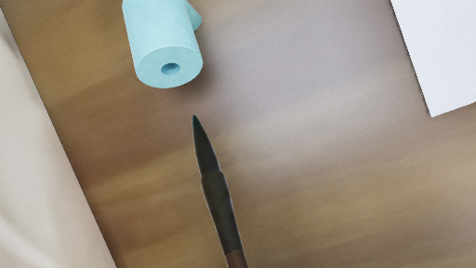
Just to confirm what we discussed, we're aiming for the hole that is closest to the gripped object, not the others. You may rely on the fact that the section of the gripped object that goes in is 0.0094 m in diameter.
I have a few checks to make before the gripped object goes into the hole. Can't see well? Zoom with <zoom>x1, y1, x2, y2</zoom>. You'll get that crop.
<zoom>100, 60, 260, 220</zoom>
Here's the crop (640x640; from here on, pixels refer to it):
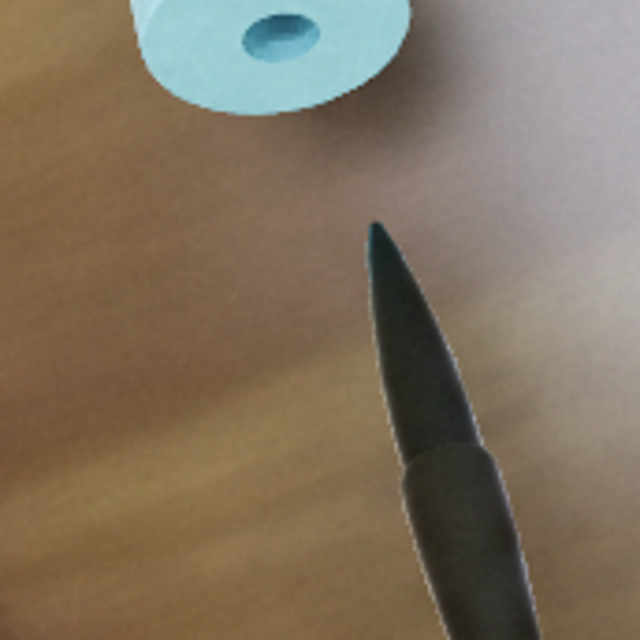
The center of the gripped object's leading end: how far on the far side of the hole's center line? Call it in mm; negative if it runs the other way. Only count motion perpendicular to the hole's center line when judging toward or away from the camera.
9.2
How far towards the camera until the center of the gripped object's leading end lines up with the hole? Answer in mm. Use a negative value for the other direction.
9.2
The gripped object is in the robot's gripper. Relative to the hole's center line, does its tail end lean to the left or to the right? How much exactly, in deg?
0 degrees
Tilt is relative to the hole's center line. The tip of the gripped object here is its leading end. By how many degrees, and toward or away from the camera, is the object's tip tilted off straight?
13 degrees, away from the camera.
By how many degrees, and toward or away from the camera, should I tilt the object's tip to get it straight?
13 degrees, toward the camera.
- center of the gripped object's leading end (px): (374, 223)
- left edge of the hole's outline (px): (242, 47)
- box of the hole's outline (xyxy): [241, 13, 319, 62]
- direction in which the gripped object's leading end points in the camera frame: [-0.31, -0.78, 0.54]
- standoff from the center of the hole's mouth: 25.8 mm
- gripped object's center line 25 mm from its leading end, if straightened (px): (422, 392)
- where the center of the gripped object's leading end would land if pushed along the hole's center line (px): (330, 67)
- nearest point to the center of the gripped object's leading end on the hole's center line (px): (325, 202)
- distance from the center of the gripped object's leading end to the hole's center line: 10.7 mm
